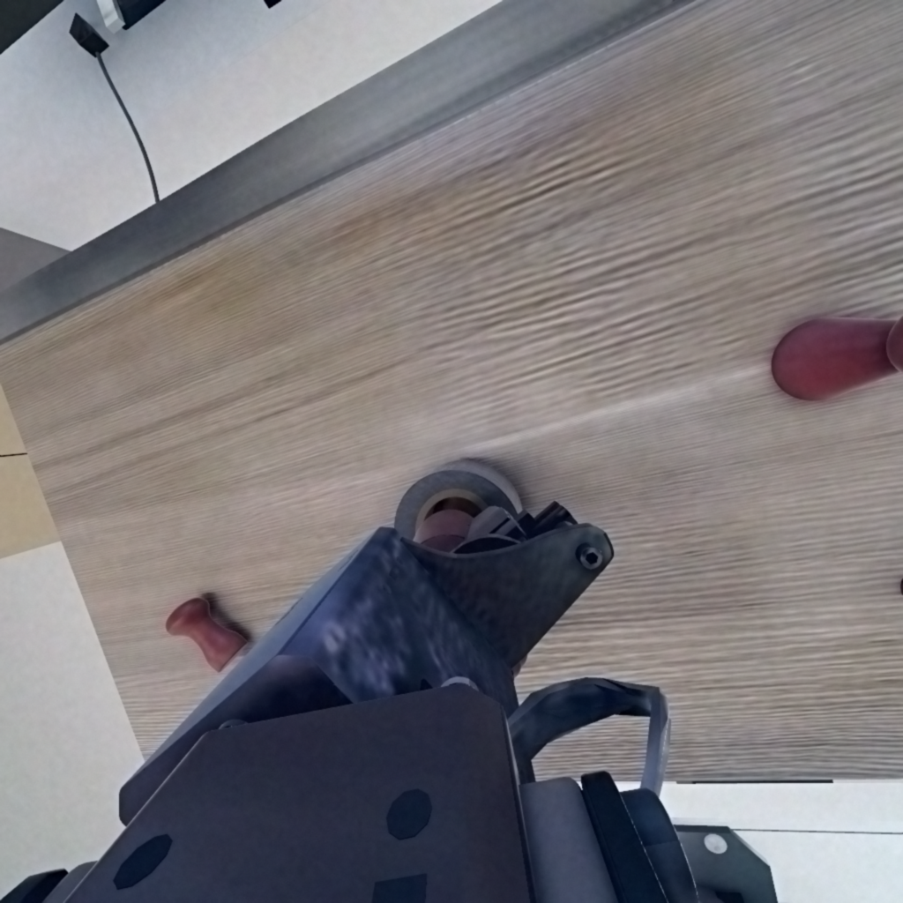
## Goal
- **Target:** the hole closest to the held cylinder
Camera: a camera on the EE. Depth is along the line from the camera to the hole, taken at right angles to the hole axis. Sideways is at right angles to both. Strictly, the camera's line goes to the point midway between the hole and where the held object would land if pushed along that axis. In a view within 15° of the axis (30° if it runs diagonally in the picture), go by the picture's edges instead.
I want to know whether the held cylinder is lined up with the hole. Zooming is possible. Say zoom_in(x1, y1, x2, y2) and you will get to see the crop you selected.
zoom_in(390, 480, 550, 640)
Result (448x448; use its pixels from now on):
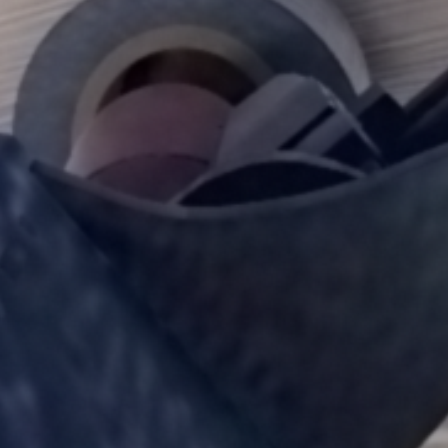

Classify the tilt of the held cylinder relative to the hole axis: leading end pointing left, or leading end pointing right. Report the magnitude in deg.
Left, 8°

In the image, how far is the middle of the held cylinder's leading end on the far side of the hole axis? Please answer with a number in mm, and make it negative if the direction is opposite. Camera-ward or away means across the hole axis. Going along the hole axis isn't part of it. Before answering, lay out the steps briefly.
Leading end at (166, 196), hole at (183, 153)
Gap along the axis ≈ 15.0 mm
Pushed straight in, it lands at (183, 163)
Its miss has a component of 9.0 px away from the camera
Scale that way ≈ 4.83 px/mm
Offset = 9.0 / 4.83 = 1.9 mm
So: 1.9

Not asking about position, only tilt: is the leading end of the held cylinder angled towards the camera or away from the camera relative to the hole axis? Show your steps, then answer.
Leading end at (166, 196)
10 mm back along its center line: (165, 218)
If it were straight, that would be at (153, 221)
The difference has a component of 8.3 px towards the camera
At about 5.49 px/mm, that's 8.3 / 5.49 = 1.5 mm
Its tail end leans asin(1.5 / 10) = 9° that way, so its leading end points away from the camera
So: Away

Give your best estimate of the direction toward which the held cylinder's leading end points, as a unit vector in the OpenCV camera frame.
[0.02, -0.06, 1.00]

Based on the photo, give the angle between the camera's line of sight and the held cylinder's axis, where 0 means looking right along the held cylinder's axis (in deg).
20°

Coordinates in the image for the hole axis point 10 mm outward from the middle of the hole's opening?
(172, 174)
